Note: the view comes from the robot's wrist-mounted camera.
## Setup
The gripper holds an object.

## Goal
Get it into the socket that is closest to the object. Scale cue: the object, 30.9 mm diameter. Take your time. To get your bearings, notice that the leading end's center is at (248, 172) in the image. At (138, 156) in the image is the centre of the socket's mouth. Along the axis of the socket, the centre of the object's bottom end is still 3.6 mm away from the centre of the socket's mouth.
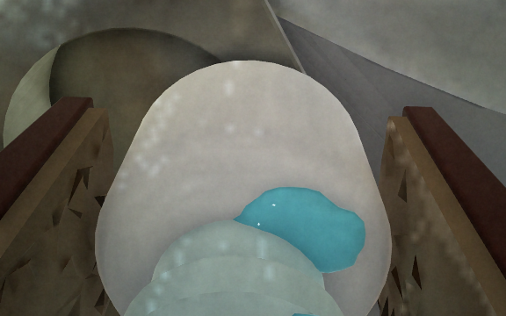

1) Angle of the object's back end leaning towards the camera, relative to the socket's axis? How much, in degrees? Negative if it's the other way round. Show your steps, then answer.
Leading end at (248, 172)
20 mm back along its center line: (244, 258)
If it were straight, that would be at (257, 257)
The difference has a component of 2.5 px farther from the camera
At about 8.16 px/mm, that's 2.5 / 8.16 = 0.3 mm
Its back end leans asin(0.3 / 20) = 1° that way, so its leading end points closer to the camera
=> -1
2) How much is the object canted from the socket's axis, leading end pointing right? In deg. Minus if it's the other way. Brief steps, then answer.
Leading end at (248, 172)
20 mm back along its center line: (244, 258)
If it were straight, that would be at (257, 257)
The difference has a component of 12.5 px left
At about 9.6 px/mm, that's 12.5 / 9.6 = 1.3 mm
Its back end leans asin(1.3 / 20) = 4° that way, so its leading end points right
=> 4
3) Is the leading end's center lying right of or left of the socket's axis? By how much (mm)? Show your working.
Leading end at (248, 172), socket at (138, 156)
Gap along the axis ≈ 3.6 mm
Pushed straight in, it lands at (247, 161)
Its miss has a component of 108.8 px right
Scale that way ≈ 7.31 px/mm
Offset = 108.8 / 7.31 = 14.9 mm
=> Right, 14.9 mm
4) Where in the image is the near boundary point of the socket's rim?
(145, 28)
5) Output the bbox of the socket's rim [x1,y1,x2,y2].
[3, 28, 266, 263]
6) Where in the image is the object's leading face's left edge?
(132, 158)
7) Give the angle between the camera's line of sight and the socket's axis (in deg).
25 degrees
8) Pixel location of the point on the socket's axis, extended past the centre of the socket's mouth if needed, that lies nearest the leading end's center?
(135, 167)
